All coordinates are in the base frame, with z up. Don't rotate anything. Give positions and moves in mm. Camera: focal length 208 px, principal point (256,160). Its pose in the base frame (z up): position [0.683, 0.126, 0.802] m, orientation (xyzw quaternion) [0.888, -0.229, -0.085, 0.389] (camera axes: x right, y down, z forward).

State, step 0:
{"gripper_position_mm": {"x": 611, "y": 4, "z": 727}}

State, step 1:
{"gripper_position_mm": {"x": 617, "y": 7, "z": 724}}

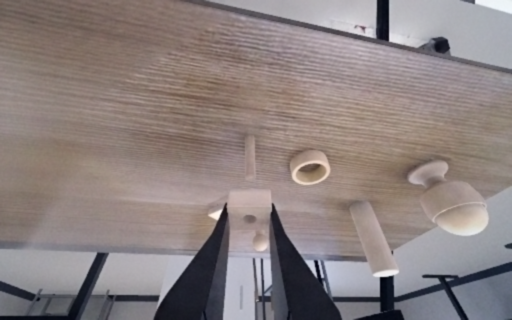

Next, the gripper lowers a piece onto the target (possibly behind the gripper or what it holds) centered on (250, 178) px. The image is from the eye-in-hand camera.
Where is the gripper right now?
{"x": 617, "y": 7, "z": 724}
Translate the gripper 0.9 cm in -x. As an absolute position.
{"x": 608, "y": 7, "z": 724}
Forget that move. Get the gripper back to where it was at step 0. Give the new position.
{"x": 611, "y": 4, "z": 727}
